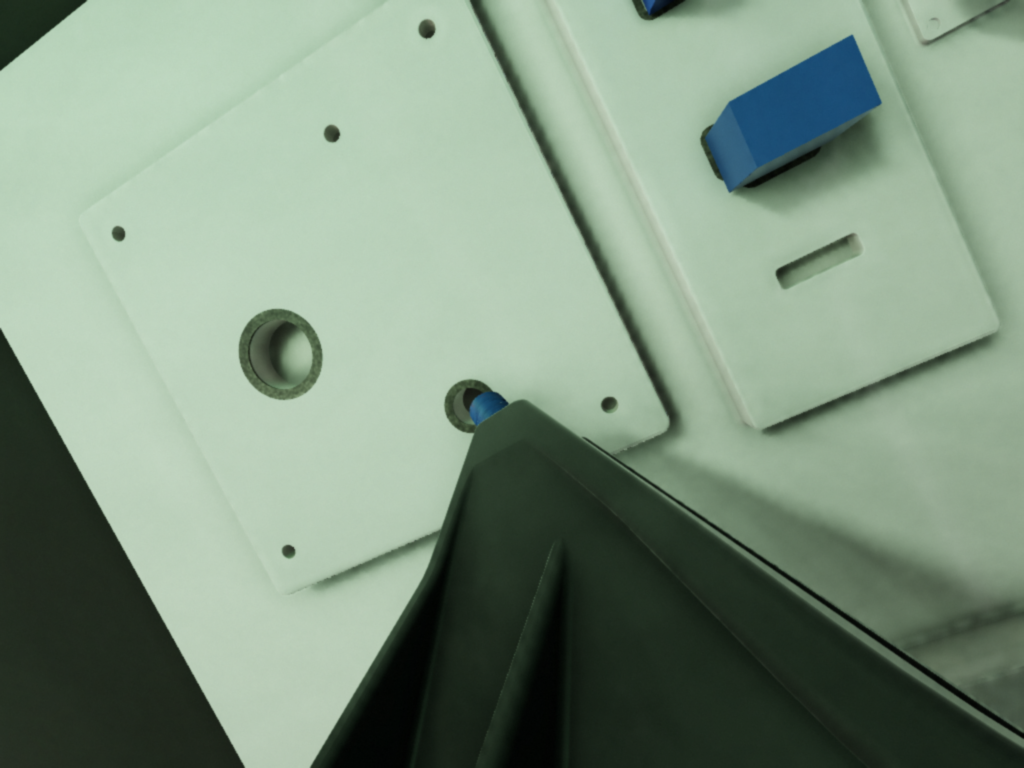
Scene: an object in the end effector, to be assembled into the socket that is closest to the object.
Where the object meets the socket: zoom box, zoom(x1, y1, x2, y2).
zoom(420, 320, 570, 470)
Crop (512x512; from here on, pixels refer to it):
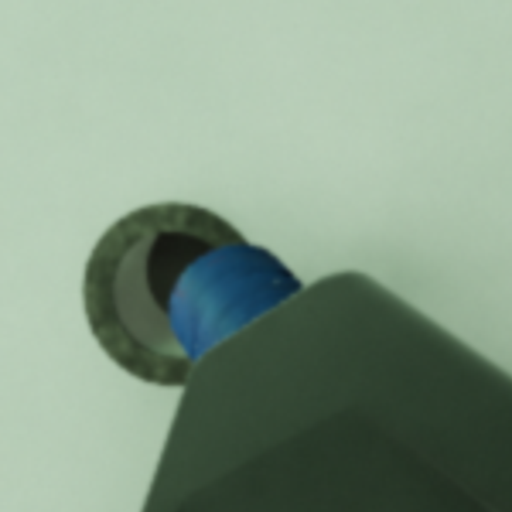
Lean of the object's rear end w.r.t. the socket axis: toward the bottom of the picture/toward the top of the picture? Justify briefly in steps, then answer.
Leading end at (229,301)
10 mm back along its center line: (280,362)
If it were straight, that would be at (194,332)
The difference has a component of 32.2 px toward the bottom of the picture
At about 17.04 px/mm, that's 32.2 / 17.04 = 1.9 mm
Its rear end leans asin(1.9 / 10) = 11° that way, so its leading end points toward the top of the picture
Answer: down
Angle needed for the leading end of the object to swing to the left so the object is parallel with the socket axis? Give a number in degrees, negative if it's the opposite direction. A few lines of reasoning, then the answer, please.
Leading end at (229,301)
10 mm back along its center line: (280,362)
If it were straight, that would be at (194,332)
The difference has a component of 81.0 px to the right
At about 17.08 px/mm, that's 81.0 / 17.08 = 4.7 mm
Its rear end leans asin(4.7 / 10) = 28° that way, so its leading end points to the left
Answer: -28
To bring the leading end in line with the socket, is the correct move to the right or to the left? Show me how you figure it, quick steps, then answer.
Leading end at (229,301), socket at (173,295)
Gap along the axis ≈ 7.7 mm
Pushed straight in, it lands at (251,280)
Its miss has a component of 78.0 px to the right
Scale that way ≈ 14.38 px/mm
Offset = 78.0 / 14.38 = 5.4 mm
Answer: left
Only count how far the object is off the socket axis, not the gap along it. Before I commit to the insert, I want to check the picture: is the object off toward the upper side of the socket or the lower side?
It's off toward the upper side in the picture.
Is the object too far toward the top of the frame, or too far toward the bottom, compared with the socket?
Too far toward the top
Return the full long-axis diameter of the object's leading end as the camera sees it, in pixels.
130
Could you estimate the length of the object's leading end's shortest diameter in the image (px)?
114
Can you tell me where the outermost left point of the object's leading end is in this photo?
(165,311)
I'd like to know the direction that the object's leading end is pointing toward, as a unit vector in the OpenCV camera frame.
[-0.34, -0.31, 0.89]
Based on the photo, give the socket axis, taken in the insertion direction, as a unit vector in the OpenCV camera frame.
[0.15, -0.13, 0.98]
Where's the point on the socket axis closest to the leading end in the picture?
(145,316)
